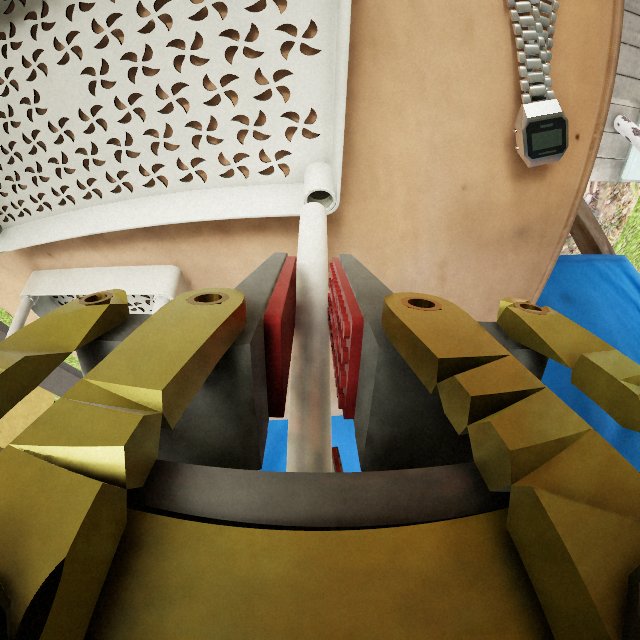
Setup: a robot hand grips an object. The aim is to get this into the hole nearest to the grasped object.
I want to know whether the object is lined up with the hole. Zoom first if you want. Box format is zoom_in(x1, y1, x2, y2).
zoom_in(240, 160, 370, 290)
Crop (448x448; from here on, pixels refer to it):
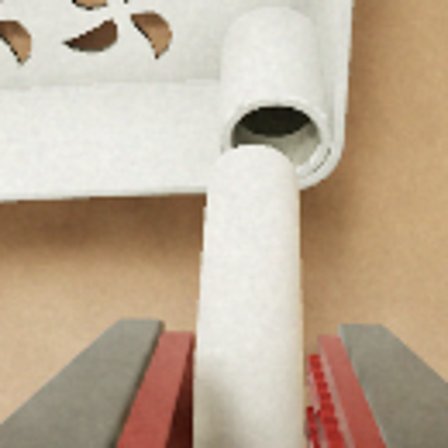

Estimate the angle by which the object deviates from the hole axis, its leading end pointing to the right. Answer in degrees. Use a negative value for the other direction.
+1

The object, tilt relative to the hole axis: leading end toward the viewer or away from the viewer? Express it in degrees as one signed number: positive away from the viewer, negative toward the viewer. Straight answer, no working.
+5

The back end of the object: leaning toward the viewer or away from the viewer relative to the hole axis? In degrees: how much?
5 deg toward

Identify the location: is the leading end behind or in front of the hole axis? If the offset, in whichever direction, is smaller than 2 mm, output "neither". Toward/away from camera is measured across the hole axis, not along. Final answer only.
neither
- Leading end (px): (253, 180)
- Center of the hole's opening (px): (275, 141)
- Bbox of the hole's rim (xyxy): [232, 106, 319, 174]
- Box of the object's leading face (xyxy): [208, 143, 297, 215]
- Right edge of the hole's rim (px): (319, 140)
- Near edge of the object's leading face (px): (252, 143)
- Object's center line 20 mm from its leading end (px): (251, 272)
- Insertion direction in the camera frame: [-0.02, -0.86, 0.52]
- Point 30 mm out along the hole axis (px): (280, 289)
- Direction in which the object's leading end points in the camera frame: [0.00, -0.81, 0.59]
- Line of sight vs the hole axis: 38 deg
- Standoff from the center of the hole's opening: 9 mm
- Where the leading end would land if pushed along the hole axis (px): (252, 142)
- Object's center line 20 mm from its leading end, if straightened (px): (254, 282)
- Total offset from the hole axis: 3 mm
